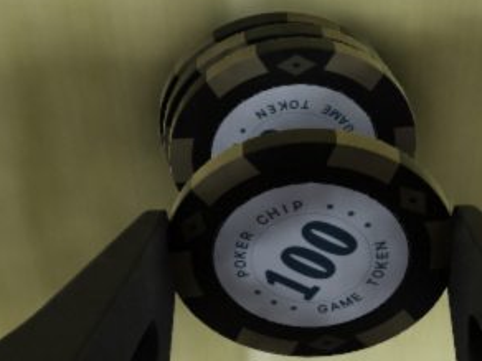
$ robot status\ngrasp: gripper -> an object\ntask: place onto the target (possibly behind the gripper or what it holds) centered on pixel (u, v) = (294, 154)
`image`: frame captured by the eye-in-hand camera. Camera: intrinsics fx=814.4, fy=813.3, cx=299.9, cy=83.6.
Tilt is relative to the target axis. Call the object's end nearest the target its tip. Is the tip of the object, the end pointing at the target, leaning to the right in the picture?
Yes
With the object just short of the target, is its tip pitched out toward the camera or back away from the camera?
Back away from the camera
